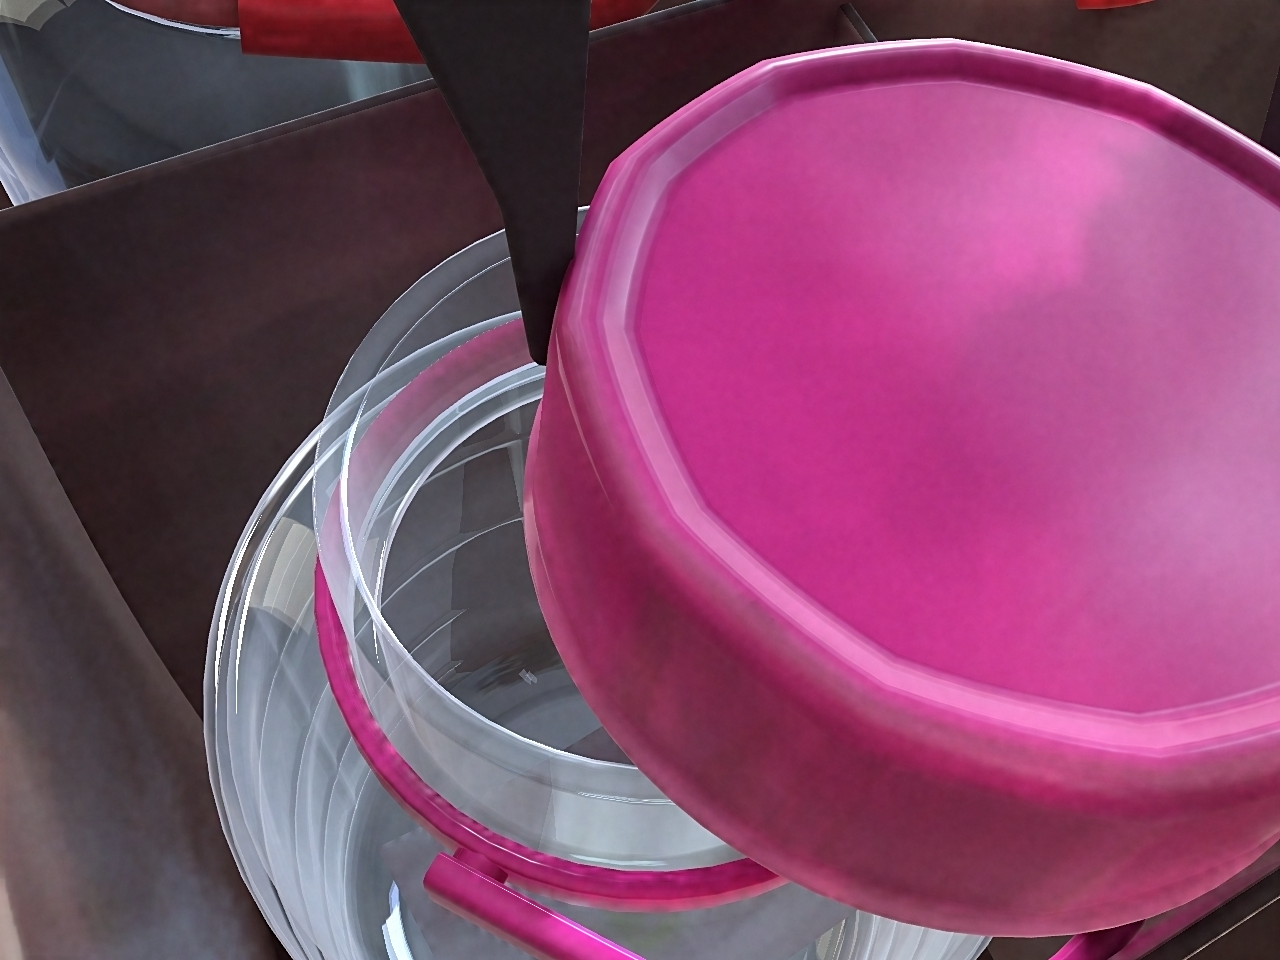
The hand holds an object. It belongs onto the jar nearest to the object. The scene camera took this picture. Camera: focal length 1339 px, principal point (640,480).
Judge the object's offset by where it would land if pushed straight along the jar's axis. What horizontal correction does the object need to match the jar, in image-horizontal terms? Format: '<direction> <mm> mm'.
left 38.8 mm

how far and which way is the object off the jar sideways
38.8 mm right

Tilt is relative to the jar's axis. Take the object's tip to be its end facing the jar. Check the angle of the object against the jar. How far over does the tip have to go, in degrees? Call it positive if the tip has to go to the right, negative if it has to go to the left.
+2°

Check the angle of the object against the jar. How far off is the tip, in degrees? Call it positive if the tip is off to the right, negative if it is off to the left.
-2°

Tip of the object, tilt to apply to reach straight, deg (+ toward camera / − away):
-6°

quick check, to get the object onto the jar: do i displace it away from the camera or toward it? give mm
away from the camera, 2.4 mm

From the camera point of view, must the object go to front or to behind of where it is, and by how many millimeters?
To behind, 2.4 mm
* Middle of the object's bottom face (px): (938,517)
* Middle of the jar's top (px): (659,462)
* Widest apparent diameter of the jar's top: 688 px
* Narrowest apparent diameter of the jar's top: 595 px
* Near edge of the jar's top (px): (543,781)
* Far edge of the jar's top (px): (750,212)
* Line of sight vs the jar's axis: 30 degrees
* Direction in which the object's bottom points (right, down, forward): [-0.12, 0.56, 0.82]
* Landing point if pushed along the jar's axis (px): (919,555)
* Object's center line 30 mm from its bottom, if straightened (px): (1002,394)
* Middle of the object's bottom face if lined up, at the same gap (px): (664,420)
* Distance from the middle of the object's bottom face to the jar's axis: 0.0389 m
